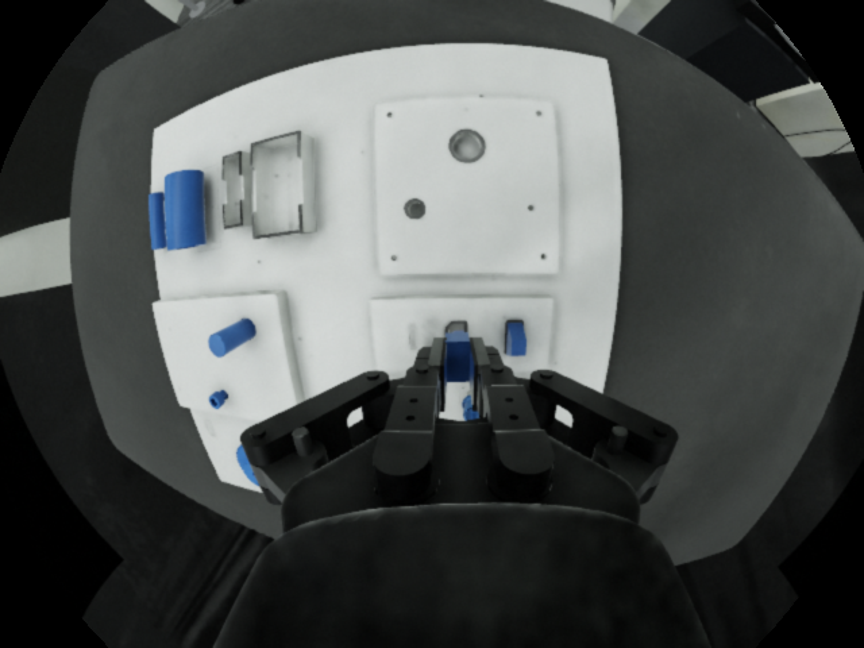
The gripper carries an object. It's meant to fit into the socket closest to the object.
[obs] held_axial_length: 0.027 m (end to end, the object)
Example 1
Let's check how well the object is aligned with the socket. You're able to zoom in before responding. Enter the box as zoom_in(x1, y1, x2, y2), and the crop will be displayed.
zoom_in(400, 260, 540, 400)
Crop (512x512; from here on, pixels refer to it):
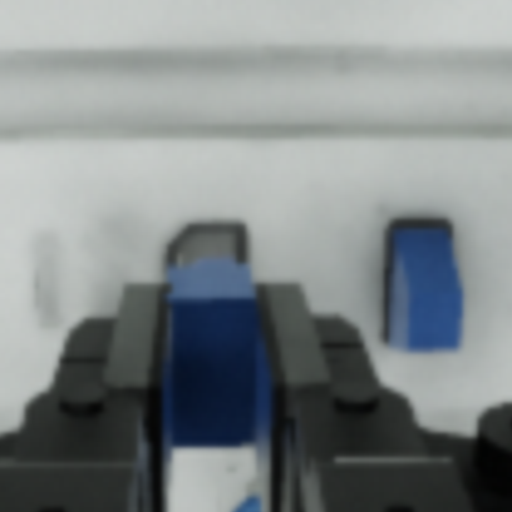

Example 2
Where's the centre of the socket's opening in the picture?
[207, 286]

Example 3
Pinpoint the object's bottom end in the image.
[209, 312]

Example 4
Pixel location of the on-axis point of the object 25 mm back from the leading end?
[212, 368]

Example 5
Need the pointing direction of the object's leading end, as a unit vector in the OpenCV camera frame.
[0.06, -0.23, 0.97]

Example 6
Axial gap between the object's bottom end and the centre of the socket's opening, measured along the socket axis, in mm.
Hard to tell at this size: probably 14 to 35 mm. A closer look would help.

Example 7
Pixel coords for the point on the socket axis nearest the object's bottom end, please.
[206, 327]

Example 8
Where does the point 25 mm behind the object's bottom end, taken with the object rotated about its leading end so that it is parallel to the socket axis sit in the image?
[208, 378]

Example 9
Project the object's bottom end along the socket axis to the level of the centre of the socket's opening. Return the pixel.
[209, 272]

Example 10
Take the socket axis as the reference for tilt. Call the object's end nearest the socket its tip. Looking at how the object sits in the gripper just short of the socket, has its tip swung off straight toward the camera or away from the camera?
Its tip has swung 3.3° away from the camera.

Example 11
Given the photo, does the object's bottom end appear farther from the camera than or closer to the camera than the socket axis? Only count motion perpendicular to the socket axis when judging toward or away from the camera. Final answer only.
Closer
